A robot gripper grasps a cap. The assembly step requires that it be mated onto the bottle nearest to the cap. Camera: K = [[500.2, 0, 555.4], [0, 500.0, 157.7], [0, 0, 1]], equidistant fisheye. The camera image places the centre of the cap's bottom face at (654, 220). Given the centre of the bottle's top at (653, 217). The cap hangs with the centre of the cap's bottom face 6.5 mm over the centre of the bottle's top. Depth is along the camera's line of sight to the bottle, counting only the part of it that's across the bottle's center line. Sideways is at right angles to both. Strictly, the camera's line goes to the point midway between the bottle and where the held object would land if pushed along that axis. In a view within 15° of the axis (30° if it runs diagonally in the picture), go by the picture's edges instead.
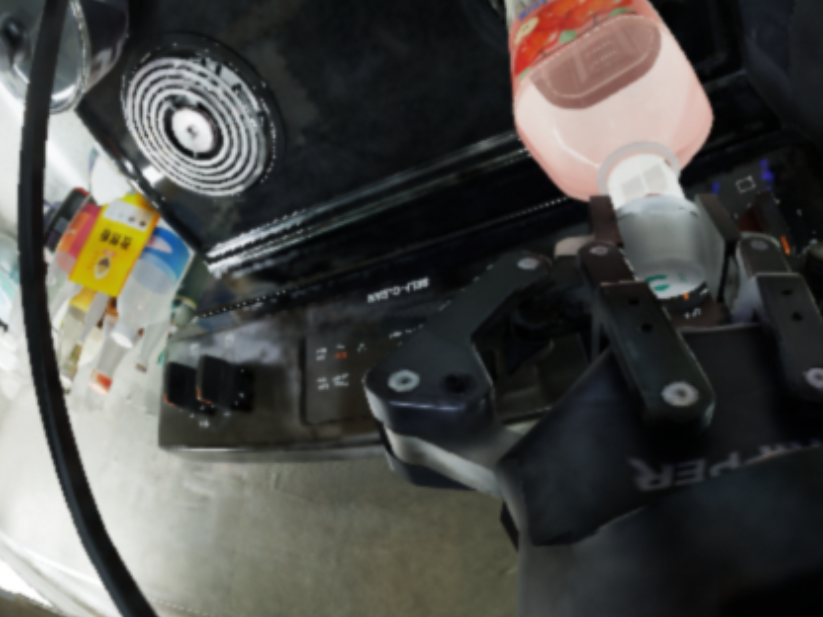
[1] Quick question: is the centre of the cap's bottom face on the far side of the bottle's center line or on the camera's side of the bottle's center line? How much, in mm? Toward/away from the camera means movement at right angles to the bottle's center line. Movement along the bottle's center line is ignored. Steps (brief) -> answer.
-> Leading end at (654, 220), bottle at (653, 217)
Gap along the axis ≈ 6.5 mm
Pushed straight on, it lands at (649, 207)
Its miss has a component of 10.8 px towards the camera
Scale that way ≈ 1.95 px/mm
Offset = 10.8 / 1.95 = 5.5 mm
So: Camera's side, 5.5 mm

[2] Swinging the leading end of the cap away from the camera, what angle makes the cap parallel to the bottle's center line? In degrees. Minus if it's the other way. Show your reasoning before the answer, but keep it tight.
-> Leading end at (654, 220)
20 mm back along its center line: (660, 273)
If it were straight, that would be at (669, 264)
The difference has a component of 7.3 px away from the camera
At about 1.88 px/mm, that's 7.3 / 1.88 = 3.9 mm
Its tail end leans asin(3.9 / 20) = 11° that way, so its leading end points towards the camera
So: 11

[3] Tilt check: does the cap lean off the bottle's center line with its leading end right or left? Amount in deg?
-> Right, 10°
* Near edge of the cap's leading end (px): (643, 195)
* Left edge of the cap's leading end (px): (609, 228)
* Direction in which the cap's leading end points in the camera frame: [0.00, -0.78, 0.62]
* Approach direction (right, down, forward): [-0.11, -0.60, 0.79]
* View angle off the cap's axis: 60°
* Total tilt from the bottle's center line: 15°
